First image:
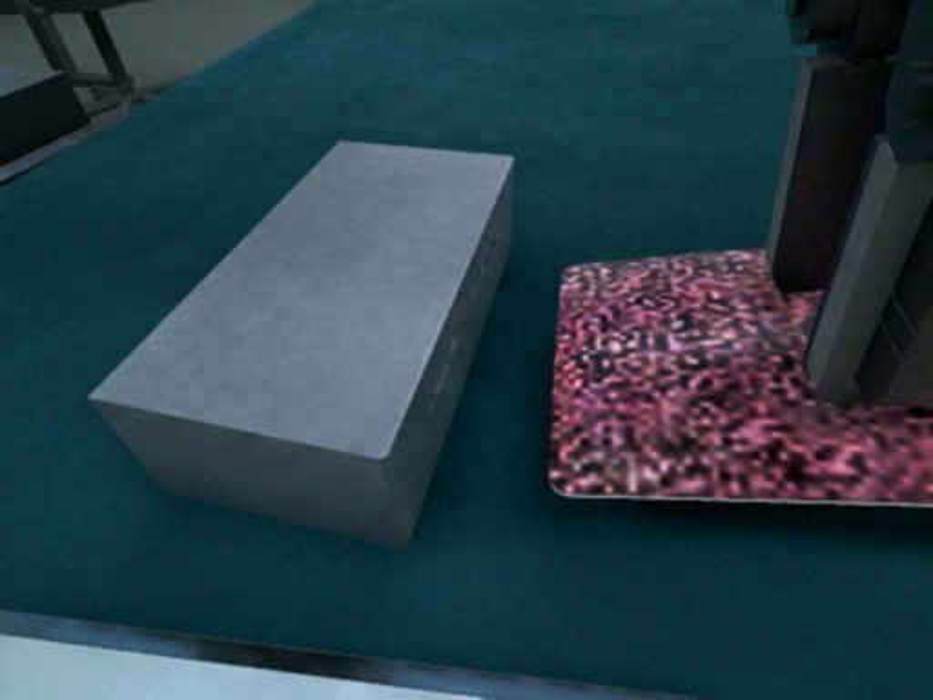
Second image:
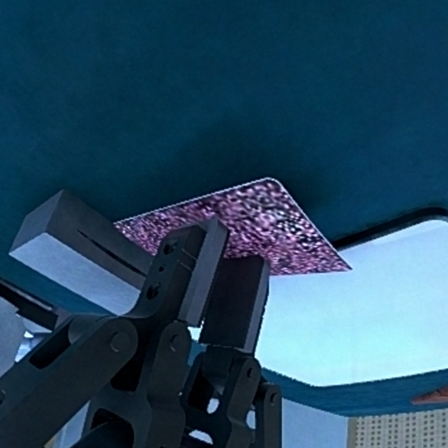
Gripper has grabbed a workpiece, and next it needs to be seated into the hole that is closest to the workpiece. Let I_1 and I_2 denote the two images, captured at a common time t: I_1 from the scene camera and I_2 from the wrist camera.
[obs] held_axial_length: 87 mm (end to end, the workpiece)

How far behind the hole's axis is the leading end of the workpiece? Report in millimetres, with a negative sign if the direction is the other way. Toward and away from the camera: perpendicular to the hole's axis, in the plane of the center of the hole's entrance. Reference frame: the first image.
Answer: -3.3
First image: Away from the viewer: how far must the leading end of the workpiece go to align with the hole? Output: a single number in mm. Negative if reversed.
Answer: 3.3
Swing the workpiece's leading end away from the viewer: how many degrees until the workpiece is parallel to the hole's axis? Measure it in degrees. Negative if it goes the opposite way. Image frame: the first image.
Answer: -4
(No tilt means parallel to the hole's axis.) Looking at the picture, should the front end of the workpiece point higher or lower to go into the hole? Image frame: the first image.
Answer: higher
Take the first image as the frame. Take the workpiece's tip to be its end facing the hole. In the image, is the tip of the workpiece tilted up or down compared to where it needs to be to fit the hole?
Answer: down
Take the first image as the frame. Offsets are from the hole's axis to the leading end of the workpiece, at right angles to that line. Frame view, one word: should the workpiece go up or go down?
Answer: up
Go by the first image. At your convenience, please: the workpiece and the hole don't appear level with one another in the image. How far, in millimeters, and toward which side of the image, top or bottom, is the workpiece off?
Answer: Toward the bottom, 7.2 mm
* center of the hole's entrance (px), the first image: (470, 301)
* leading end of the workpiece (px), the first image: (556, 353)
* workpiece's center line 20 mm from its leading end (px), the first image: (673, 348)
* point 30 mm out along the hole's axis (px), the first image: (629, 324)
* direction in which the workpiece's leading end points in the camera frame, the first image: [-0.96, 0.05, 0.27]
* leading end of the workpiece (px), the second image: (157, 255)
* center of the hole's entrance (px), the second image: (121, 261)
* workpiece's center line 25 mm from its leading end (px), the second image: (191, 251)
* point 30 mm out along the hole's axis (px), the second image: (163, 247)
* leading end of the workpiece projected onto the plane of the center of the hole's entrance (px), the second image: (133, 262)
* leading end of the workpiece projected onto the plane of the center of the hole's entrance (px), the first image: (461, 338)
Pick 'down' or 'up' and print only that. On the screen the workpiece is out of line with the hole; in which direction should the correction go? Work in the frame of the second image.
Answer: up
